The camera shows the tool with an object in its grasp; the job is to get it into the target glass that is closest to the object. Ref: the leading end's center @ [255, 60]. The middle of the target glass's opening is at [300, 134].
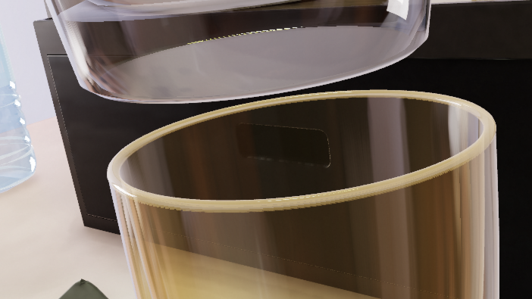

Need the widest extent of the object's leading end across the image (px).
349
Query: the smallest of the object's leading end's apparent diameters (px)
65
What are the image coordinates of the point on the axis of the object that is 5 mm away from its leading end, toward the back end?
[251, 32]
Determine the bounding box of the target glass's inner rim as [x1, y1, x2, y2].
[118, 91, 482, 199]
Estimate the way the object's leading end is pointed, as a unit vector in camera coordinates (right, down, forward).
[0.12, 0.91, 0.39]
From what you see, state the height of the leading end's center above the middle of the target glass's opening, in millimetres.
14.6
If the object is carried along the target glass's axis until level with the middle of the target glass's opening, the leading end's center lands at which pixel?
[267, 137]
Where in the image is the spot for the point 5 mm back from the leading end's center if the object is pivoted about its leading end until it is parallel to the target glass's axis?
[251, 32]
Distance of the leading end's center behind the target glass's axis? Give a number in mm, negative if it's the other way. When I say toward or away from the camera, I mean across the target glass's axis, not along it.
0.6
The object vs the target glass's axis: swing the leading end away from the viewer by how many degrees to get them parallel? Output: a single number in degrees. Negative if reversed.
-1
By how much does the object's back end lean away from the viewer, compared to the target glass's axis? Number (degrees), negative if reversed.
-1
